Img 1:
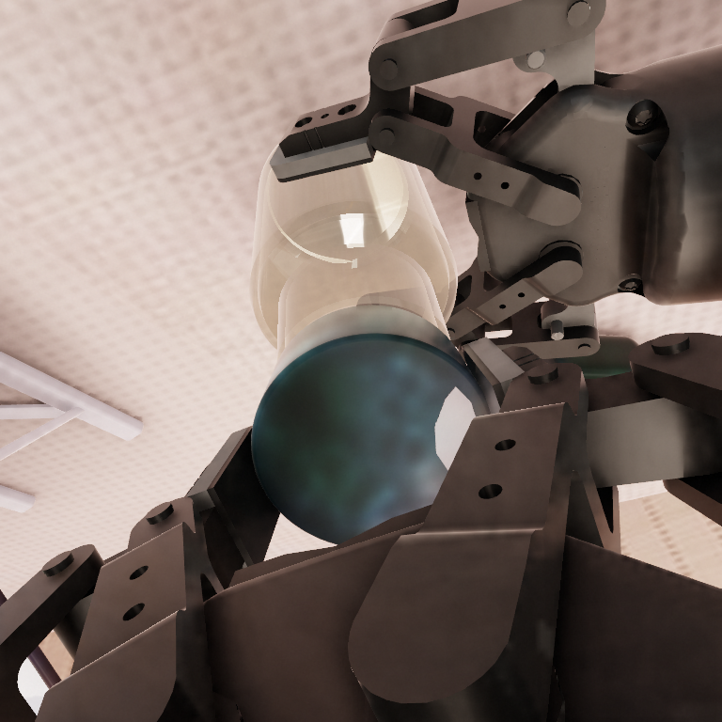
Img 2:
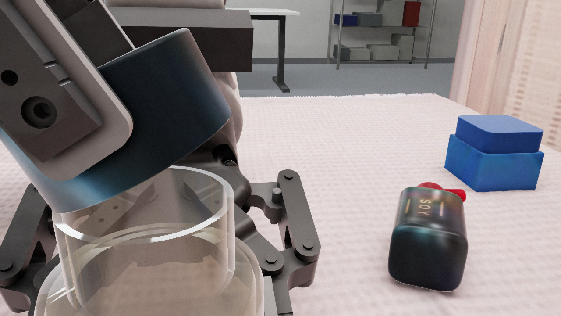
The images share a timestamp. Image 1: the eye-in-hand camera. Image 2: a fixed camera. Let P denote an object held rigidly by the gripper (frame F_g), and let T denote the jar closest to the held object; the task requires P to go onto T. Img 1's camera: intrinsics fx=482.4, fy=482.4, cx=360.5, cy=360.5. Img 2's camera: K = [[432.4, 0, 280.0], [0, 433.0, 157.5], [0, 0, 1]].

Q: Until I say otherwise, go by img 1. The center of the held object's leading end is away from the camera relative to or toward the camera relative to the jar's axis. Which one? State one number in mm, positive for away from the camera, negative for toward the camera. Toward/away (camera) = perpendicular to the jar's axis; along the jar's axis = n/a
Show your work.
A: Img 1: leading end at x=370, y=403, jar at x=365, y=365
Img 2: leading end at x=145, y=155, jar at x=147, y=197
Let g be the gap along the axis, d the offset away from img 1's camera, and s the offset to the right in img 1
s ≈ -0.2 mm
In img 1 it looks 11.3 mm out along the axis: 0.73 g + 0.68 d = 11.3
In img 2 it looks 13.0 mm out along the axis: 0.9 g - 0.16 d + 0.4 s = 13.0
Solving: g = 14.7 mm, d = 0.9 mm
Final answer: +0.9
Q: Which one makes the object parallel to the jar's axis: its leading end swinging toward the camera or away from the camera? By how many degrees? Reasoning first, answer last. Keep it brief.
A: If it were straight, the object would be seen about 52° from end-on
It's seen about 25° from end-on
Its tail end leans 52 - 25 = 27° toward the camera, so its leading end points away from the camera
Final answer: toward, 27°
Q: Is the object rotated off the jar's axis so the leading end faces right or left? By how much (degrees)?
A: right, 2°
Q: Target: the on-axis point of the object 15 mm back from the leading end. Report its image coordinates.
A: x=372, y=427
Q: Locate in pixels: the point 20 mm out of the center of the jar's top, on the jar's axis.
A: x=372, y=415
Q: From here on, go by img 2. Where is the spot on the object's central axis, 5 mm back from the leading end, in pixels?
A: x=137, y=141
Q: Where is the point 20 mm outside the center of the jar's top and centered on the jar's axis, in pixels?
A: x=141, y=138
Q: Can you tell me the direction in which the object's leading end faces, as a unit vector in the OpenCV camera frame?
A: [0.42, 0.85, 0.33]
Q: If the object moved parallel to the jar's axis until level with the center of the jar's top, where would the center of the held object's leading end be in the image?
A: x=149, y=198
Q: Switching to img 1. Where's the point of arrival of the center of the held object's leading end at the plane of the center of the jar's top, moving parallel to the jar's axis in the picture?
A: x=364, y=367
